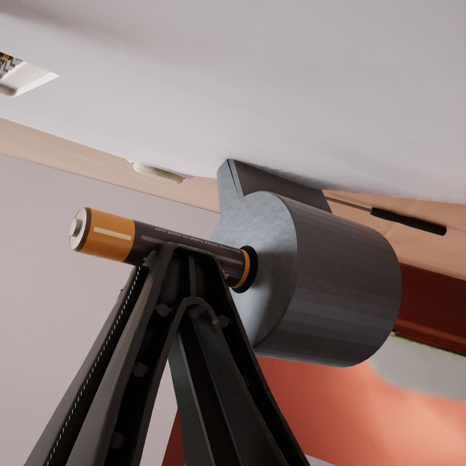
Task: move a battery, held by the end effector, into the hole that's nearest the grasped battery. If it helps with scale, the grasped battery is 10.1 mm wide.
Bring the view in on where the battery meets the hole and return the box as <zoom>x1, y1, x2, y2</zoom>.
<zoom>100, 140, 320, 360</zoom>
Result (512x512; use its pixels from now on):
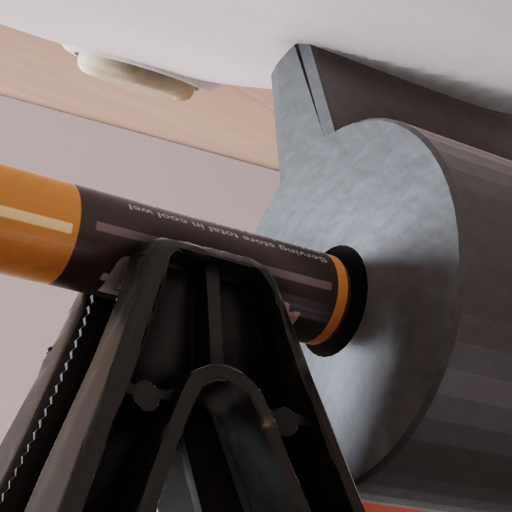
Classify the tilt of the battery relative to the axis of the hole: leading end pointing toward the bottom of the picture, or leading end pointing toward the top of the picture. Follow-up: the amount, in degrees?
0 deg
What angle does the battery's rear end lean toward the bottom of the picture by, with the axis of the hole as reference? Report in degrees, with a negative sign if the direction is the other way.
0
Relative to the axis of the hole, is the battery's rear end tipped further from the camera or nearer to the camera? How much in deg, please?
0 deg
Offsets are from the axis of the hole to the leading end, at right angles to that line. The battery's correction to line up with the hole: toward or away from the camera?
Away
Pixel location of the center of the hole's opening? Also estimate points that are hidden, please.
(332, 300)
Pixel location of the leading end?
(326, 301)
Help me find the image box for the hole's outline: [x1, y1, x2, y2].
[299, 245, 367, 356]
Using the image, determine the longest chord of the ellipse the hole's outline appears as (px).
114 px
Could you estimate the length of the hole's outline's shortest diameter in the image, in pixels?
65 px
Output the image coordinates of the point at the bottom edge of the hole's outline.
(318, 356)
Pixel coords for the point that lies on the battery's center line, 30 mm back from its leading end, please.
(82, 239)
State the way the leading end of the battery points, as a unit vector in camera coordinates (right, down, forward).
[0.81, 0.24, 0.54]
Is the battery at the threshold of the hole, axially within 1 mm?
No
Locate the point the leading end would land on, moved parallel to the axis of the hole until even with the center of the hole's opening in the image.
(347, 306)
